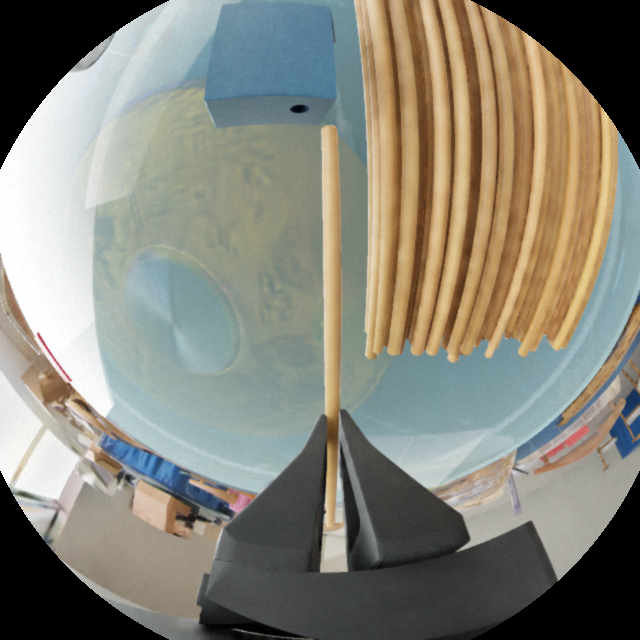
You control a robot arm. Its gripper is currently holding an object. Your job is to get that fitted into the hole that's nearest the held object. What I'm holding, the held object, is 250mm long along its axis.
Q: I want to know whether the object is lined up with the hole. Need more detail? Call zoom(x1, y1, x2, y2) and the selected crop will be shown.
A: zoom(250, 100, 400, 250)
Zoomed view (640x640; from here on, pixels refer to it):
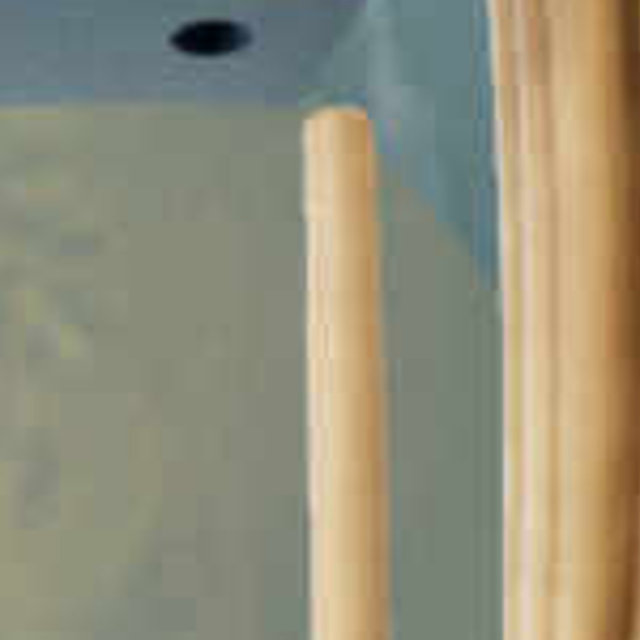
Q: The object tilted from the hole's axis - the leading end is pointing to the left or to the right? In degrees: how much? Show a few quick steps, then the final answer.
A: Leading end at (338, 115)
30 mm back along its center line: (347, 466)
If it were straight, that would be at (348, 466)
The difference has a component of 0.7 px to the left
At about 13.05 px/mm, that's 0.7 / 13.05 = 0.1 mm
Its tail end leans asin(0.1 / 30) = 0° that way
Final answer: 0°
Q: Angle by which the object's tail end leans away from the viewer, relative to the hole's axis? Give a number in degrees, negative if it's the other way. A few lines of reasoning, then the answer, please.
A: If it were straight, the object would be seen about 65° from end-on
It's seen about 65° from end-on
Its tail end leans 65 - 65 = 0°
Final answer: 0
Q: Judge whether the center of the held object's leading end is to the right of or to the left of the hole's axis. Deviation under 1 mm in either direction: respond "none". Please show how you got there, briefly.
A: Leading end at (338, 115), hole at (212, 38)
Gap along the axis ≈ 8.3 mm
Pushed straight in, it lands at (335, 32)
Its miss has a component of 123.3 px to the right
Scale that way ≈ 12.58 px/mm
Offset = 123.3 / 12.58 = 9.8 mm
Final answer: right
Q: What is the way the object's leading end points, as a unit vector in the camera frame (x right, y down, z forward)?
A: [-0.02, -0.93, -0.36]
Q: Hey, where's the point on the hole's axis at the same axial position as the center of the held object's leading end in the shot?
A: (213, 121)
